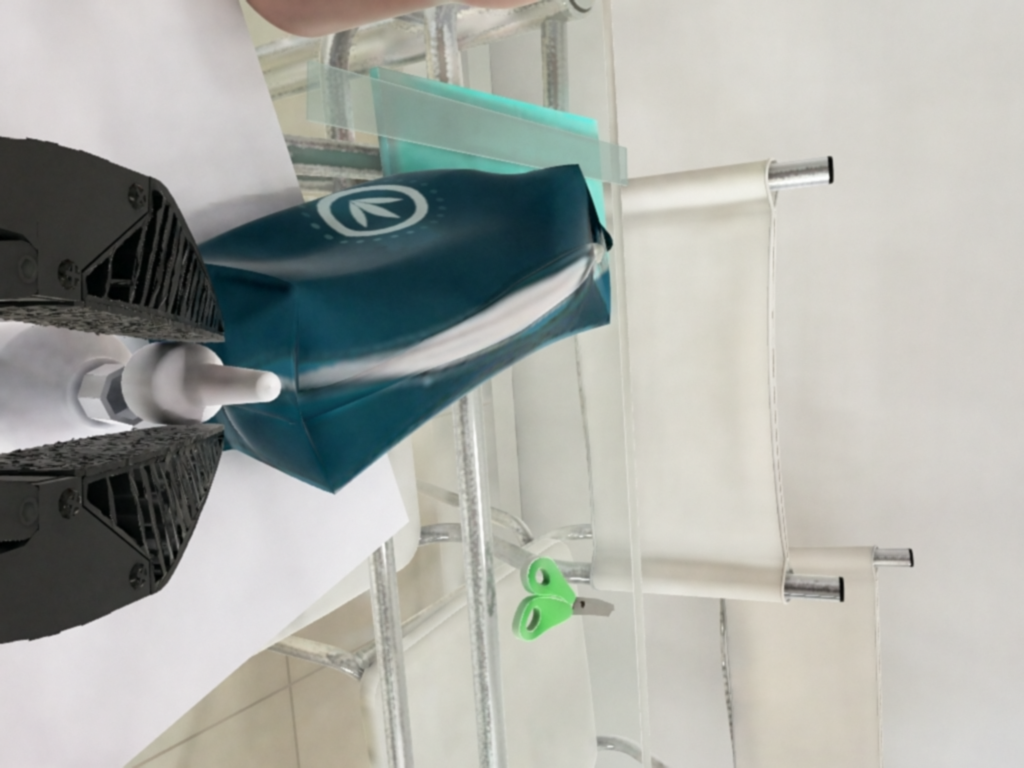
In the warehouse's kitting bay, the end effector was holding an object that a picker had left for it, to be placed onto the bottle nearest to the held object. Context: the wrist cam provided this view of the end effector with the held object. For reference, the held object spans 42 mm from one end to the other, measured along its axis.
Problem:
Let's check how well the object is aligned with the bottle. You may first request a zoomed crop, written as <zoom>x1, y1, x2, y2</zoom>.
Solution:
<zoom>60, 270, 330, 540</zoom>
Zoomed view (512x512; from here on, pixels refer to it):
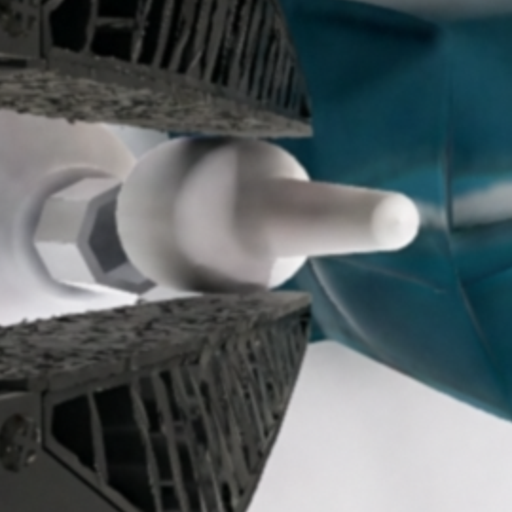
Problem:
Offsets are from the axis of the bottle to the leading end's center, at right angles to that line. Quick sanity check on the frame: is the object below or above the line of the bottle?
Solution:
Above
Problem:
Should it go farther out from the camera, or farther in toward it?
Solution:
Farther in toward the camera, 2.7 mm.
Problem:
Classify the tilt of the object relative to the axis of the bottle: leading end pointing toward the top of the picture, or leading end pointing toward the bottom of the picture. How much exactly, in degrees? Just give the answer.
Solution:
0°
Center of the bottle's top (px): x=134, y=237
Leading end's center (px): x=188, y=214
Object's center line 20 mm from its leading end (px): x=281, y=217
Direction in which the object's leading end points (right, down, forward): [-0.80, -0.02, 0.60]
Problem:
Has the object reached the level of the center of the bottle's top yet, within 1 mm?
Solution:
No
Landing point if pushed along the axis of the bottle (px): x=157, y=213
